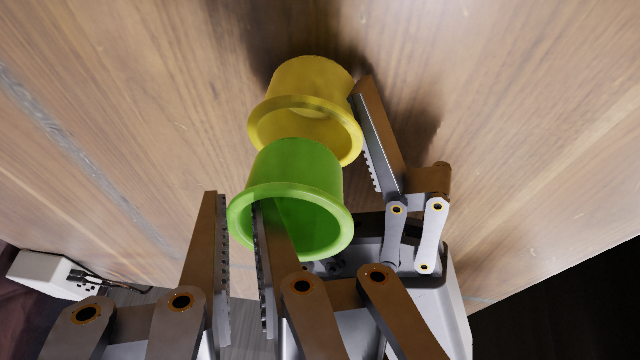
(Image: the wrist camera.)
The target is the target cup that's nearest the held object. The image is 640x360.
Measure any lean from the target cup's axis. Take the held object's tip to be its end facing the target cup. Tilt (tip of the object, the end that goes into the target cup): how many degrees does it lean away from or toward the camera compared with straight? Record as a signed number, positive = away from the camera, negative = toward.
11°
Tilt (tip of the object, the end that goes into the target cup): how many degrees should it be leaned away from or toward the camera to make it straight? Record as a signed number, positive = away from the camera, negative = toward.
-11°
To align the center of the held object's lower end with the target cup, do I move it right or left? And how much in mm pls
Right, 0.3 mm
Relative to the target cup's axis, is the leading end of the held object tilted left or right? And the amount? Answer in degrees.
Left, 1 deg
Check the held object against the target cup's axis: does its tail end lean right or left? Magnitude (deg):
Right, 1 deg
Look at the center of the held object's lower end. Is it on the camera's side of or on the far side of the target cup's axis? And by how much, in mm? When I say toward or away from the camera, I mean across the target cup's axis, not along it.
Far side, 0.4 mm
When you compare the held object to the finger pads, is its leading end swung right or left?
Right
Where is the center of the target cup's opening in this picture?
x=303, y=141
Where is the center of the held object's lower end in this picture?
x=298, y=166
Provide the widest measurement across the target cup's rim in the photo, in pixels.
96 px
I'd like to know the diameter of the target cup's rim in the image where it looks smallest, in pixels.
56 px
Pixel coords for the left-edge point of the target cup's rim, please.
x=255, y=132
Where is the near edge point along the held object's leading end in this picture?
x=303, y=137
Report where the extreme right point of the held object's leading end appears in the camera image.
x=338, y=173
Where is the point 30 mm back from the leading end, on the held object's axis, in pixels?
x=290, y=221
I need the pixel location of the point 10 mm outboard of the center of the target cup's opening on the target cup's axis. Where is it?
x=300, y=158
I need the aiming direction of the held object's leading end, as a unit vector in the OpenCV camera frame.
[0.07, -0.75, 0.66]
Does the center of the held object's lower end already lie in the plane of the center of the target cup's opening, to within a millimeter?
No
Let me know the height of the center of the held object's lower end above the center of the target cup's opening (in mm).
14.2 mm
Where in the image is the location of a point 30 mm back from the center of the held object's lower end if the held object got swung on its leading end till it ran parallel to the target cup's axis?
x=287, y=227
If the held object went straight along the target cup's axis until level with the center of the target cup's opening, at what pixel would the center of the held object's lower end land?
x=303, y=141
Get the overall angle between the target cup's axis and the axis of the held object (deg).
11 deg
